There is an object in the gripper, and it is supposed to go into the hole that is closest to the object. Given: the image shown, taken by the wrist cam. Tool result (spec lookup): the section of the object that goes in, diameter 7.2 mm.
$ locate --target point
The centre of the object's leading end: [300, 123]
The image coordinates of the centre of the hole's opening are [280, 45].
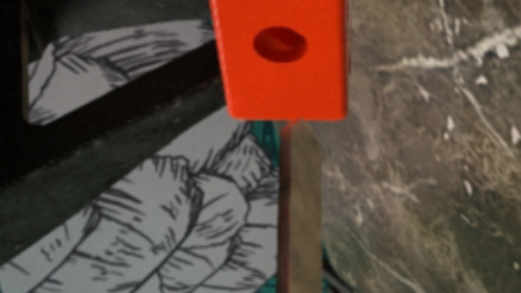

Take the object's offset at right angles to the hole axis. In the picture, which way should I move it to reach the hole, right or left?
left
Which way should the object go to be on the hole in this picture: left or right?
left
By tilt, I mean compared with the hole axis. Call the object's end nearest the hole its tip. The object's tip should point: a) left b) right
b
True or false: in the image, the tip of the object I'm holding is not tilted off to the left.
False
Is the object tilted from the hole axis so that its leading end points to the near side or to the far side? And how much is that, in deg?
Near side, 2 degrees
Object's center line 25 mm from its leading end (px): [299, 287]
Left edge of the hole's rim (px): [252, 42]
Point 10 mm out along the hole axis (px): [275, 96]
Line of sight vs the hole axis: 49 degrees
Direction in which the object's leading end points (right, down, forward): [0.00, -0.75, 0.66]
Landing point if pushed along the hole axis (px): [306, 46]
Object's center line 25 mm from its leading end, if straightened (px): [289, 283]
